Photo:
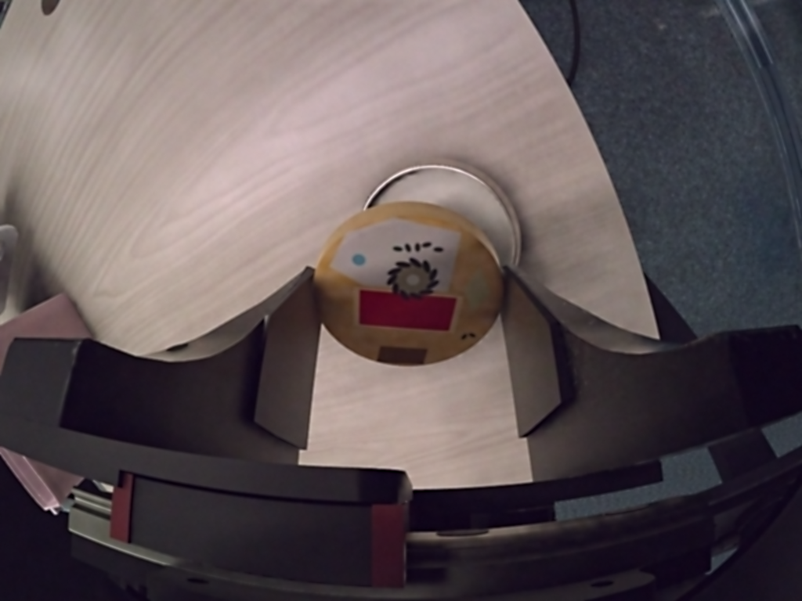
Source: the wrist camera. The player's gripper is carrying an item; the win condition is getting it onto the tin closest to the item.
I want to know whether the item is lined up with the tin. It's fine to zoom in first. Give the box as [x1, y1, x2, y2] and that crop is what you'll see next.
[250, 100, 610, 460]
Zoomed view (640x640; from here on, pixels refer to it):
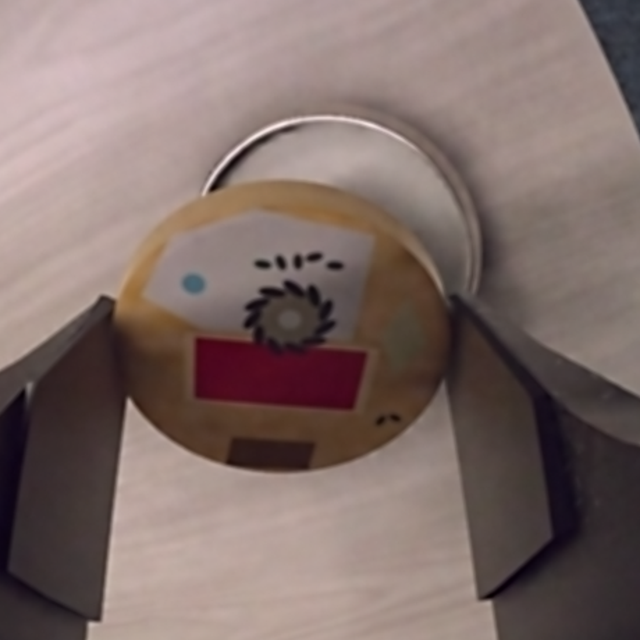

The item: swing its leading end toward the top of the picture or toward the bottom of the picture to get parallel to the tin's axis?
Down

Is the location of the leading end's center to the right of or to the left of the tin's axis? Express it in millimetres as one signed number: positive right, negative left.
-6.3

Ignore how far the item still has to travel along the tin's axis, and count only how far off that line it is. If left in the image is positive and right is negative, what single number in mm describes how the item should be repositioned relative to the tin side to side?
-6.3 mm

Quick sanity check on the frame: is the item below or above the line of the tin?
Below

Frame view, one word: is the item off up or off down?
down

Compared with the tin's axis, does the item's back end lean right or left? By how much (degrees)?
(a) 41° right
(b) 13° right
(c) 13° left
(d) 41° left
b

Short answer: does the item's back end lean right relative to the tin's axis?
Yes

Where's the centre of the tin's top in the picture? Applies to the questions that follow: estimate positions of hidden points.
(326, 260)

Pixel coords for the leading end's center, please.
(281, 331)

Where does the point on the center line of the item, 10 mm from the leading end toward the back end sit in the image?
(281, 361)

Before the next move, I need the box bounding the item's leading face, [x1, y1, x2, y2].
[116, 180, 446, 446]

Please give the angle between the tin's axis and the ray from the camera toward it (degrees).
19°

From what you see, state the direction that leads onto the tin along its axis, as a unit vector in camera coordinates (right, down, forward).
[0.26, -0.40, 0.88]

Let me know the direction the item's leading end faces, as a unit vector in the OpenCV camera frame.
[0.02, -0.62, 0.78]

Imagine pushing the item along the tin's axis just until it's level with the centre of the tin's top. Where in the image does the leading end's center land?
(298, 305)
